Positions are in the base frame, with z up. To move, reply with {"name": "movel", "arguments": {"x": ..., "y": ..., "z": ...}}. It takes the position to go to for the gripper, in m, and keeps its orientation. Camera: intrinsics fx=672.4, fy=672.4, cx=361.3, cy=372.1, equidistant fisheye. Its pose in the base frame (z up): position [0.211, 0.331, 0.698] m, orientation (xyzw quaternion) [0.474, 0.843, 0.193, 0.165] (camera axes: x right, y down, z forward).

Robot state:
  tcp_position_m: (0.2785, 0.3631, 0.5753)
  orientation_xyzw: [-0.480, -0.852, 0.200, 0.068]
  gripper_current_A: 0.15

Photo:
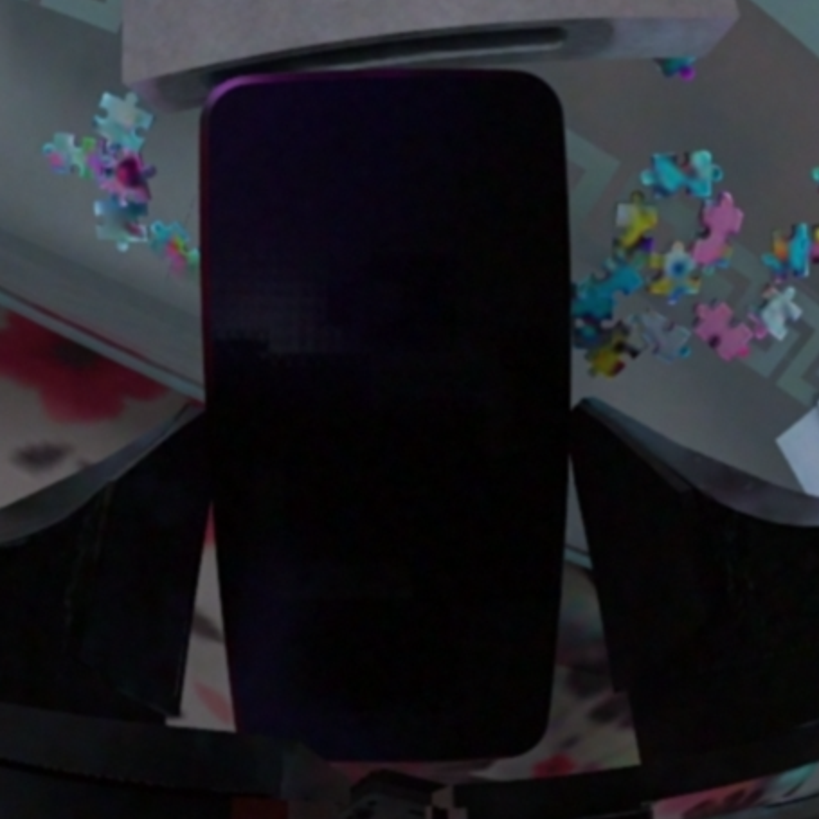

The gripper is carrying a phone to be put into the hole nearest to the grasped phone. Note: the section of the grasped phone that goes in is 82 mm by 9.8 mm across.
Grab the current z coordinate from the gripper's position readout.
0.5753 m

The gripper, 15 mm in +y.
{"name": "movel", "arguments": {"x": 0.2785, "y": 0.3781, "z": 0.5753}}

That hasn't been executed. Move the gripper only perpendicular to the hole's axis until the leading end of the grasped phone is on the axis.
{"name": "movel", "arguments": {"x": 0.2782, "y": 0.3633, "z": 0.5755}}
